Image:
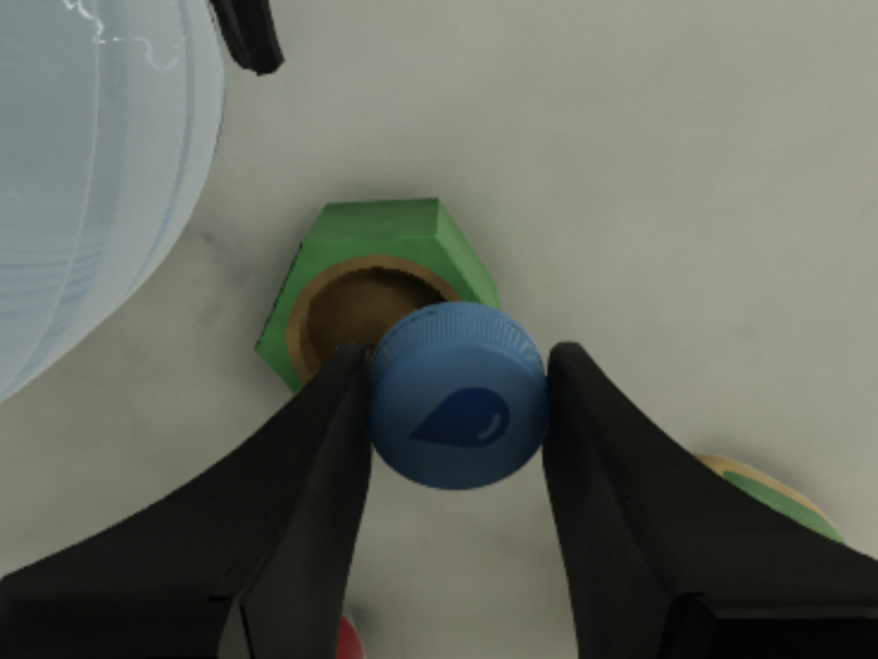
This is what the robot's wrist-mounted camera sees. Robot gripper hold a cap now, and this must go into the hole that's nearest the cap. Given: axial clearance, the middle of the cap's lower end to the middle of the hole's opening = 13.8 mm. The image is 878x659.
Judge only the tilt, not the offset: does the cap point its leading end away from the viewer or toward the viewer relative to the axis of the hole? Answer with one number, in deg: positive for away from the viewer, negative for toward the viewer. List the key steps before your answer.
Leading end at (456, 378)
10 mm back along its center line: (458, 410)
If it were straight, that would be at (458, 408)
The difference has a component of 2.4 px away from the viewer
At about 5.1 px/mm, that's 2.4 / 5.1 = 0.5 mm
Its tail end leans asin(0.5 / 10) = 3° that way, so its leading end points toward the viewer
=> -3
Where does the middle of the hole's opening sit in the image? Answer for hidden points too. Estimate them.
(381, 343)
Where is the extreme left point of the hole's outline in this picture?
(298, 337)
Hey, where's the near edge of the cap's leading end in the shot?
(465, 300)
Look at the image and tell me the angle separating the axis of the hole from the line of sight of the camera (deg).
27 deg
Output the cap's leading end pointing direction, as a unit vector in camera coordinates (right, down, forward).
[-0.06, -0.43, 0.90]
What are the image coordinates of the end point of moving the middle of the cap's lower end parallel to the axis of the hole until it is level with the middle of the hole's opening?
(455, 344)
